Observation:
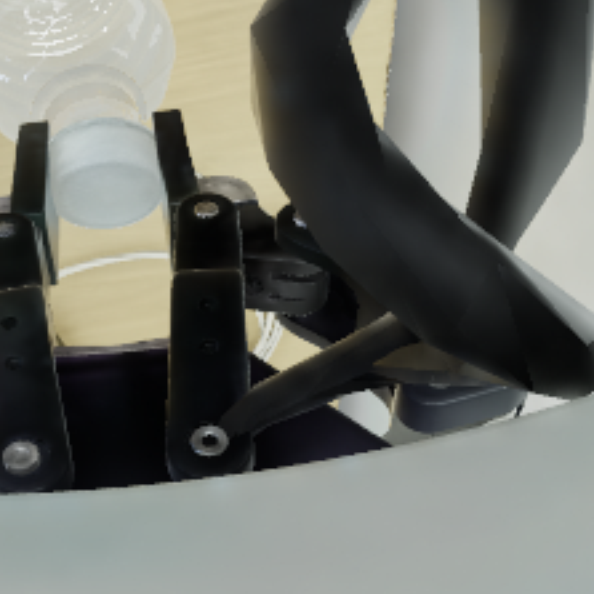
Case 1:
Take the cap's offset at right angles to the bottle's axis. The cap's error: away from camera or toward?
Toward the camera.
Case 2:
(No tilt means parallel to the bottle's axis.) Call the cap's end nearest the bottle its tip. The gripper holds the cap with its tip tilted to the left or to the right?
The tip is tilted to the right.
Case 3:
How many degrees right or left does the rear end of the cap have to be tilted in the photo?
9° right.
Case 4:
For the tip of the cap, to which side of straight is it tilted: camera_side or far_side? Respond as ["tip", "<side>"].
["tip", "camera_side"]
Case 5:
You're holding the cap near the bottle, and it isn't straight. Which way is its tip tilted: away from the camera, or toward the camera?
toward
